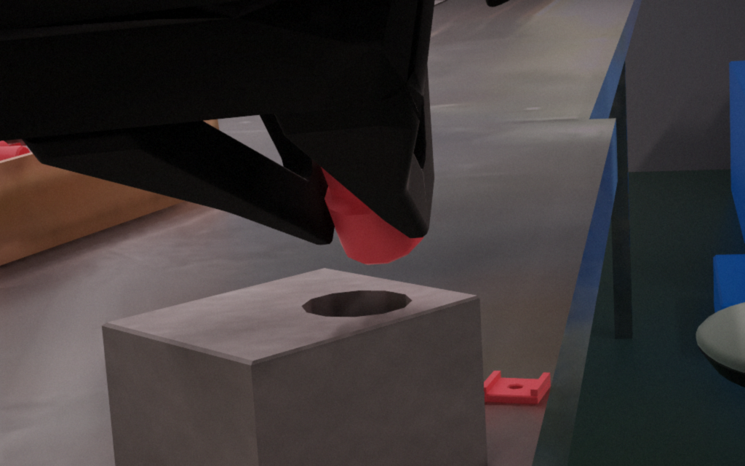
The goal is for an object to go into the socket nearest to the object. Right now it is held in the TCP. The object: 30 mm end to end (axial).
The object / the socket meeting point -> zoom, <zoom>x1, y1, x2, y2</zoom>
<zoom>220, 70, 570, 420</zoom>
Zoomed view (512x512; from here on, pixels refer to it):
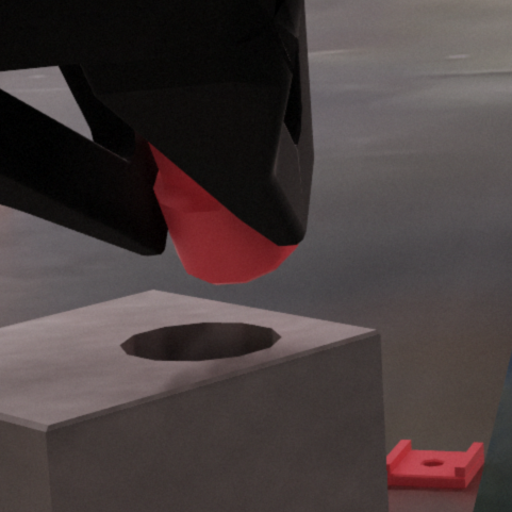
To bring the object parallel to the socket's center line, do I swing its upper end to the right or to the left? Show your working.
Bottom at (242, 243)
10 mm back along its center line: (221, 188)
If it were straight, that would be at (238, 169)
The difference has a component of 17.4 px to the left
At about 7.58 px/mm, that's 17.4 / 7.58 = 2.3 mm
Its upper end leans asin(2.3 / 10) = 13° that way, so its bottom points to the right
Answer: right
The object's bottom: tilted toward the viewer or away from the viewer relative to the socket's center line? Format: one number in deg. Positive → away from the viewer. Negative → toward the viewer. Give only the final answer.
30
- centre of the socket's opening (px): (200, 341)
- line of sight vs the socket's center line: 76°
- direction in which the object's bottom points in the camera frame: [0.27, 0.72, 0.64]
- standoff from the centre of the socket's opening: 13.6 mm
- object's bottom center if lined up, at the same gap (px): (194, 243)
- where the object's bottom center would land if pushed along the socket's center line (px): (248, 342)
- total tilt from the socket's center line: 32°
